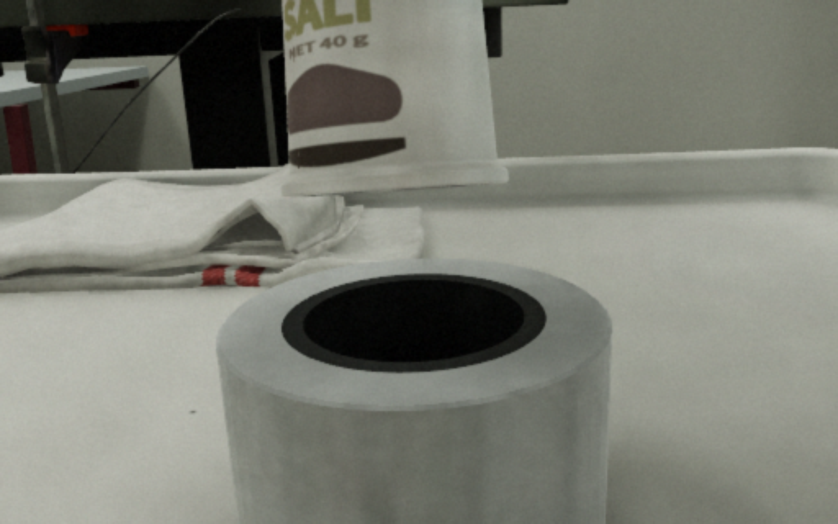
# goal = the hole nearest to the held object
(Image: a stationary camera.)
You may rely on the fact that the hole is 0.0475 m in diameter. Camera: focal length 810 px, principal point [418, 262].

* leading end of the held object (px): [395, 190]
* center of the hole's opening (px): [413, 315]
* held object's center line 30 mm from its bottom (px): [384, 40]
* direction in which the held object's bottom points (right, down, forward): [0.07, 0.99, 0.08]
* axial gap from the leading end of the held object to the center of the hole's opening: 28.3 mm
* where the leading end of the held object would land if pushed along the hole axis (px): [401, 320]
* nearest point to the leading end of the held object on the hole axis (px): [408, 187]
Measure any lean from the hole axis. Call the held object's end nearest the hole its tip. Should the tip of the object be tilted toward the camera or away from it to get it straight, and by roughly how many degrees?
Away from the camera, 13.2°
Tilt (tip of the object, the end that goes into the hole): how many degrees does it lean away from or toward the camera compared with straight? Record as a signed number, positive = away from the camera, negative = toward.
-13.2°
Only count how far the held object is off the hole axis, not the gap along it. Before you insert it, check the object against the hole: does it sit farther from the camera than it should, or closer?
Closer
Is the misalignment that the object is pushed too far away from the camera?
No
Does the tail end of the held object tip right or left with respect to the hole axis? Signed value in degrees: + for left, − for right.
1.4
